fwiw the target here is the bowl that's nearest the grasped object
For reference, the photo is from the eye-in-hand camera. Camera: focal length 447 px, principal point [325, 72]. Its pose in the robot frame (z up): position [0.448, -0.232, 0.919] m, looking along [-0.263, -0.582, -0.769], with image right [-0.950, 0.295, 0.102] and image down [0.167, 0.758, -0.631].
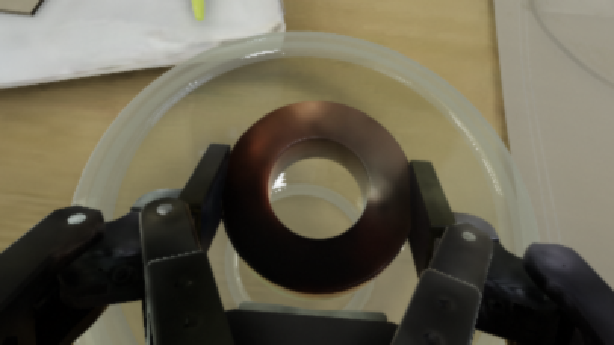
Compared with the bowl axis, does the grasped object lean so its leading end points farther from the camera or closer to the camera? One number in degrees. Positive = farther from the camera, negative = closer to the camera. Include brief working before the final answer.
Leading end at [316, 202]
10 mm back along its center line: [317, 193]
If it were straight, that would be at [319, 190]
The difference has a component of 2.9 px closer to the camera
At about 2.67 px/mm, that's 2.9 / 2.67 = 1.1 mm
Its top leans asin(1.1 / 10) = 6° that way, so its leading end points farther from the camera
=> 6
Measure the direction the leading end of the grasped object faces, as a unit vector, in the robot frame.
[-0.07, -0.08, -0.99]
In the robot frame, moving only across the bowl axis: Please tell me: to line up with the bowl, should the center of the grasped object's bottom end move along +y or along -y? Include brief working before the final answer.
Move right ≈ -1.6 mm, along [-0.89, 0.46, 0.00]
Move farther from the camera ≈ 6.2 mm, along [-0.46, -0.89, 0.00]
y: -1.6 × 0.46 + 6.2 × -0.89 = -6.3 mm
=> -y
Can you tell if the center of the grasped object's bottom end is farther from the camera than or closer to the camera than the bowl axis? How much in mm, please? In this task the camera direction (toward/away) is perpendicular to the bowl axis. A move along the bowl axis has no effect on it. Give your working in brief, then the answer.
Leading end at [316, 202], bowl at [314, 192]
Gap along the axis ≈ 5.9 mm
Pushed straight in, it lands at [315, 208]
Its miss has a component of 15.4 px closer to the camera
Scale that way ≈ 2.47 px/mm
Offset = 15.4 / 2.47 = 6.2 mm
=> closer, 6.2 mm
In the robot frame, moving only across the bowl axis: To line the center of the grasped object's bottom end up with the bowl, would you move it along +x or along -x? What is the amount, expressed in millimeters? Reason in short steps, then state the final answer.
Move right ≈ -1.6 mm, along [-0.89, 0.46, 0.00]
Move farther from the camera ≈ 6.2 mm, along [-0.46, -0.89, 0.00]
x: -1.6 × -0.89 + 6.2 × -0.46 = -1.4 mm
=> -x, 1.4 mm
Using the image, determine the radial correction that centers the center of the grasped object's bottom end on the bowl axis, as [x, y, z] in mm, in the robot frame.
[-1.4, -6.3, 0.0]
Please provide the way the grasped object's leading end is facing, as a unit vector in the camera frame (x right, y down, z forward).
[-0.06, 0.55, 0.83]
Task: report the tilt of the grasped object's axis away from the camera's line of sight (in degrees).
17 degrees
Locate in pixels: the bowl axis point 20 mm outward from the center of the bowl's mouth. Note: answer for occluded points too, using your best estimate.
[318, 168]
